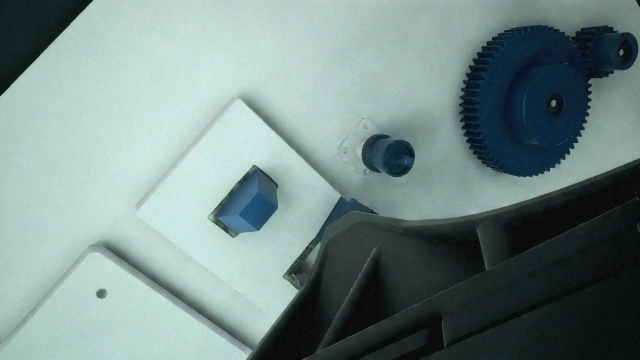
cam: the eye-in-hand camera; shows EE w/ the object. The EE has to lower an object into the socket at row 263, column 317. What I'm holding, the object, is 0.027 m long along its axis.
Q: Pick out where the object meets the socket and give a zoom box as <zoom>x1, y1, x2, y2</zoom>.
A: <zoom>220, 120, 450, 350</zoom>
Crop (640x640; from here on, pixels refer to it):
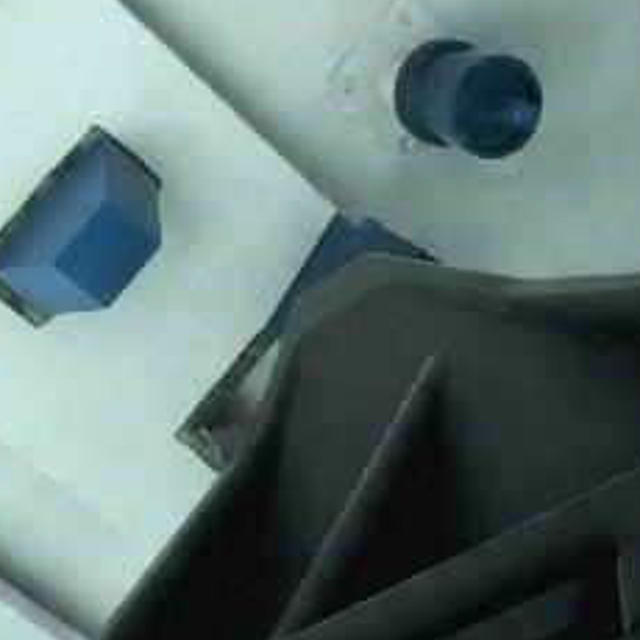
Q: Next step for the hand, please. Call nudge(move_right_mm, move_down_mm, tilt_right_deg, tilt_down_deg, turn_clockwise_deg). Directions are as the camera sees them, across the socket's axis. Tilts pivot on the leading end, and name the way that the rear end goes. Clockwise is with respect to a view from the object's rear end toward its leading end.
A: nudge(-6.6, 15.6, 3, -2, 0)
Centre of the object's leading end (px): (326, 284)
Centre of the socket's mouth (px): (271, 398)
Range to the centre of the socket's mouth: 20.1 cm
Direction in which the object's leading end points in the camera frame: [-0.33, -0.22, 0.92]
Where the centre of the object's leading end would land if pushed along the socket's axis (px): (317, 278)
